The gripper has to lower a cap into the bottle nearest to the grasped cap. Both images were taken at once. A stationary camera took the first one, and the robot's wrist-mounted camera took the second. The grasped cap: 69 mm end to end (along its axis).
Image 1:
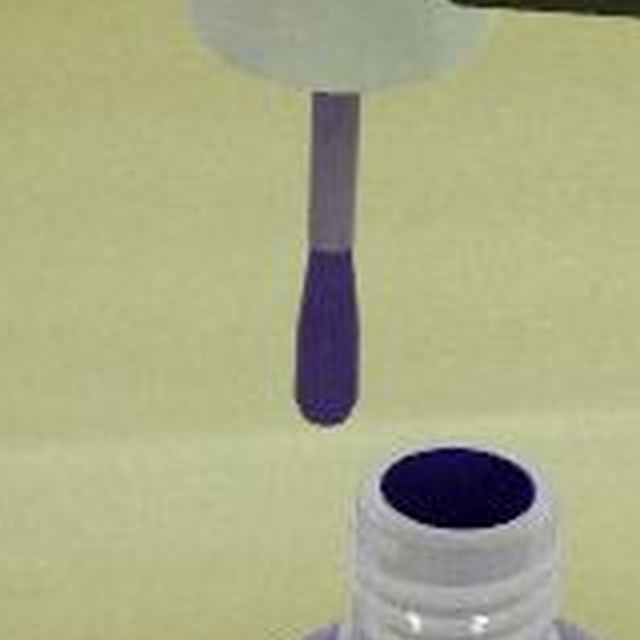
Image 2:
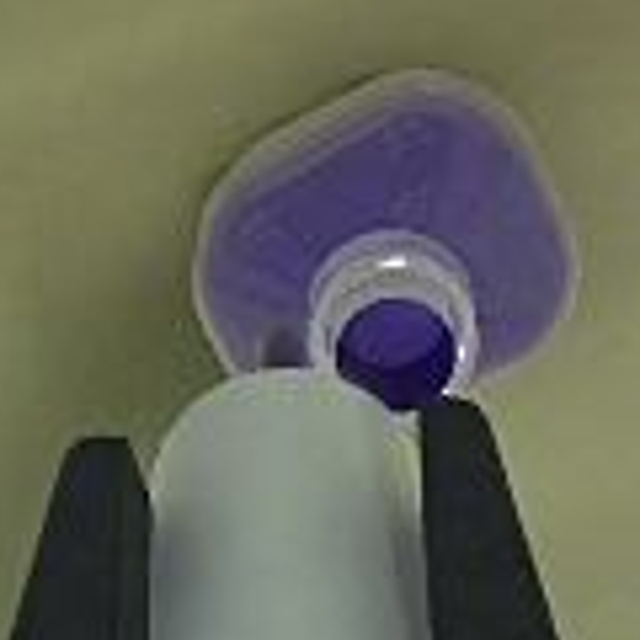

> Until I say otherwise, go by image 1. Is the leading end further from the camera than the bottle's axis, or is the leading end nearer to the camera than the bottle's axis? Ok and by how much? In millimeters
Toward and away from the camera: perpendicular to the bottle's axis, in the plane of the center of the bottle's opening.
further, 3 mm

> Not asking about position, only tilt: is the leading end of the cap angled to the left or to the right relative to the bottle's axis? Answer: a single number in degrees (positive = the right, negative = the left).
0

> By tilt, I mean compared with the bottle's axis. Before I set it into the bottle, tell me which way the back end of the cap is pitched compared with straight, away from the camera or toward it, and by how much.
Toward the camera by 5°

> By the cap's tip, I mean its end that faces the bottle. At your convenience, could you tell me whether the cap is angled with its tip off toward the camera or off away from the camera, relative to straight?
Away

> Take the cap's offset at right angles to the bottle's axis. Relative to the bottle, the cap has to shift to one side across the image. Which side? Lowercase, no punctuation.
right

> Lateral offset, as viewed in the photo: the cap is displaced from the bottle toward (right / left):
Left
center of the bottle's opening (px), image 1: (458, 486)
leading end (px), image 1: (325, 413)
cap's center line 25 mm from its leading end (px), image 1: (338, 54)
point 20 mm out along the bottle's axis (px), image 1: (474, 190)
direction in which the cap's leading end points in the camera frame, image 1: [-0.06, 0.81, 0.59]
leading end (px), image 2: (284, 339)
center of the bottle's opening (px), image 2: (396, 356)
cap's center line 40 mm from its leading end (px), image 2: (288, 578)
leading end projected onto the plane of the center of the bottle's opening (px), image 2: (284, 329)
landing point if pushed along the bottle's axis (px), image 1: (324, 450)

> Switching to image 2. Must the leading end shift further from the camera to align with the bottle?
yes

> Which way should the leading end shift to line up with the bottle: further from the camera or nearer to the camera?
further
